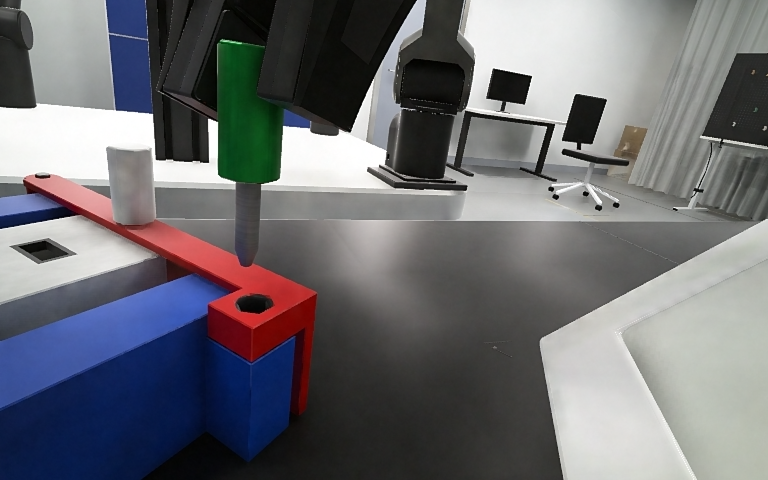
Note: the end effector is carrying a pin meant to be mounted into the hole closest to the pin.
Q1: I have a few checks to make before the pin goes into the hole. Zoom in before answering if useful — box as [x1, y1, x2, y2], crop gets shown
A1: [120, 140, 320, 340]
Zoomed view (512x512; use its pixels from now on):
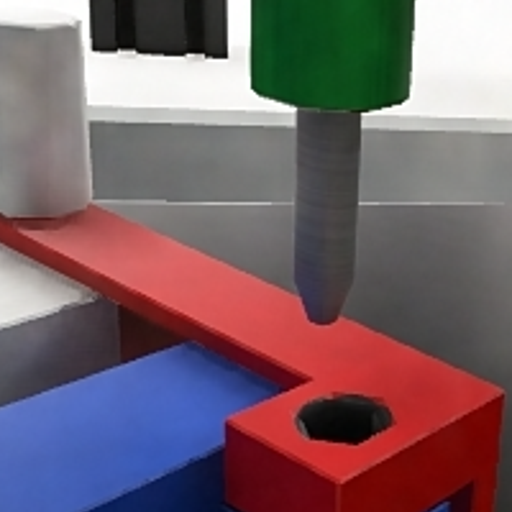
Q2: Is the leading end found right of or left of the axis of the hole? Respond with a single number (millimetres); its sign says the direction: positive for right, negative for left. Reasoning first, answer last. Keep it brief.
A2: Leading end at (322, 320), hole at (343, 417)
Gap along the axis ≈ 7.6 mm
Pushed straight in, it lands at (321, 385)
Its miss has a component of 23.0 px left
Scale that way ≈ 10.2 px/mm
Offset = 23.0 / 10.2 = 2.3 mm
=> -2.3
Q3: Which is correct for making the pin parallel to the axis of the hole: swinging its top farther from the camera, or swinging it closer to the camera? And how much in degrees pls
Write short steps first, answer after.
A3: Leading end at (322, 320)
30 mm back along its center line: (331, 30)
If it were straight, that would be at (329, 29)
The difference has a component of 0.8 px closer to the camera
At about 2.08 px/mm, that's 0.8 / 2.08 = 0.4 mm
Its top leans asin(0.4 / 30) = 1° that way, so its leading end points farther from the camera
=> Farther, 1 degree
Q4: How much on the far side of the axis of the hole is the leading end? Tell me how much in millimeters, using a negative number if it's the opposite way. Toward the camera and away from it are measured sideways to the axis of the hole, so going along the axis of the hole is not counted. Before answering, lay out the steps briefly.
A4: Leading end at (322, 320), hole at (343, 417)
Gap along the axis ≈ 7.6 mm
Pushed straight in, it lands at (321, 385)
Its miss has a component of 31.7 px farther from the camera
Scale that way ≈ 4.93 px/mm
Offset = 31.7 / 4.93 = 6.4 mm
=> +6.4
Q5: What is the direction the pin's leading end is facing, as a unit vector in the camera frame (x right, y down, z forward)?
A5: [-0.15, 0.92, 0.37]
